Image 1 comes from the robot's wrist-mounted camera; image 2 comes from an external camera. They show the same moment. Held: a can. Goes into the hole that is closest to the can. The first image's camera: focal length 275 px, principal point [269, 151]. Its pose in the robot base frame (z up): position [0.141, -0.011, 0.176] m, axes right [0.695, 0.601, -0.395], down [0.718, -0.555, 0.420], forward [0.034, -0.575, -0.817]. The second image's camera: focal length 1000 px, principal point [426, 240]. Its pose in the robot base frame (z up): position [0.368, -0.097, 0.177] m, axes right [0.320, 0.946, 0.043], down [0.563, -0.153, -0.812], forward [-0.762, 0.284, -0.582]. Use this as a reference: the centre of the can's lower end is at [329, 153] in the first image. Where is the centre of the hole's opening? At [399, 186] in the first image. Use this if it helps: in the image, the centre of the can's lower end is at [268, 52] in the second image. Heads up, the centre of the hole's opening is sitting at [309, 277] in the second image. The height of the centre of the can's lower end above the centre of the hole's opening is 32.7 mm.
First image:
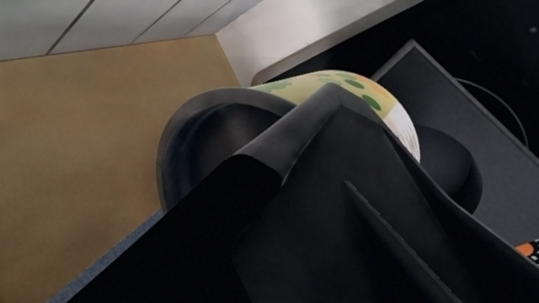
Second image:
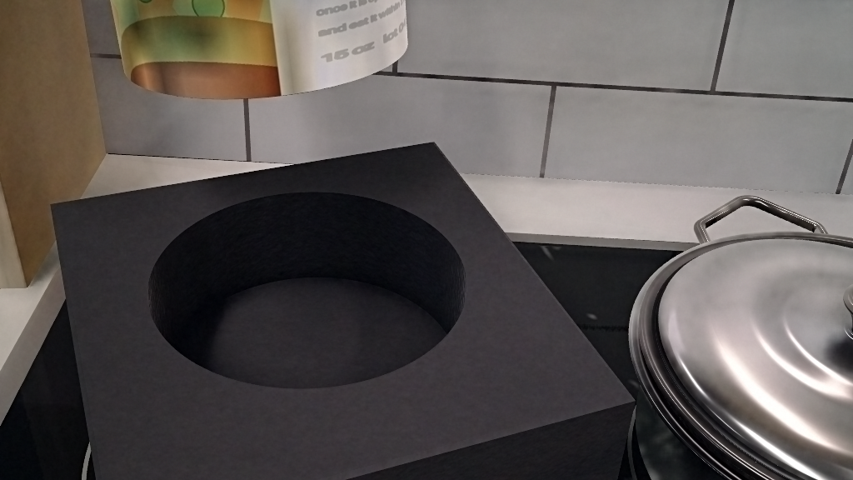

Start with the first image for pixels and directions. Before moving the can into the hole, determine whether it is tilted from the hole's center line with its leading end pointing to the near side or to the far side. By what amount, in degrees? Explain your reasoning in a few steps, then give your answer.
Leading end at [329, 153]
10 mm back along its center line: [319, 162]
If it were straight, that would be at [323, 164]
The difference has a component of 1.7 px to the near side
At about 2.38 px/mm, that's 1.7 / 2.38 = 0.7 mm
Its rear end leans asin(0.7 / 10) = 4° that way, so its leading end points to the far side
So: 4° to the far side

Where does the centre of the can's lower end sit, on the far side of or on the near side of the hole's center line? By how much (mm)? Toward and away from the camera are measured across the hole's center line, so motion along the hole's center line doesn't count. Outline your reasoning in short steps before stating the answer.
The first image: leading end at [329, 153], hole at [399, 186]
The second image: leading end at [268, 52], hole at [309, 277]
Let g be the gap along the axis, d the offset away from the first image's camera, and s the offset to the right in the first image
s ≈ -31.4 mm
In the first image it looks -11.5 mm out along the axis: 0.52 g + 0.84 d + 0.17 s = -11.5
In the second image it looks 51.1 mm out along the axis: 0.79 g - 0.49 d - 0.38 s = 51.1
Solving: g = 32.5 mm, d = -27.5 mm
So: 27.5 mm to the near side

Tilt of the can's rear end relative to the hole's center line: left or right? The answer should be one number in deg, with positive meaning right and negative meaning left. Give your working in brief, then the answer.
Leading end at [329, 153]
10 mm back along its center line: [319, 162]
If it were straight, that would be at [323, 164]
The difference has a component of 4.1 px left
At about 2.75 px/mm, that's 4.1 / 2.75 = 1.5 mm
Its rear end leans asin(1.5 / 10) = 9° that way, so its leading end points right
So: -9
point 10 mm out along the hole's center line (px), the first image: [399, 198]
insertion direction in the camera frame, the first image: [0.39, -0.42, 0.82]
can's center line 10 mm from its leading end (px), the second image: [262, 8]
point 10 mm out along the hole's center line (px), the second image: [308, 239]
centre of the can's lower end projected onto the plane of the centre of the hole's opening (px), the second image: [274, 175]
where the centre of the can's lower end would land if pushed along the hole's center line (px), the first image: [343, 124]
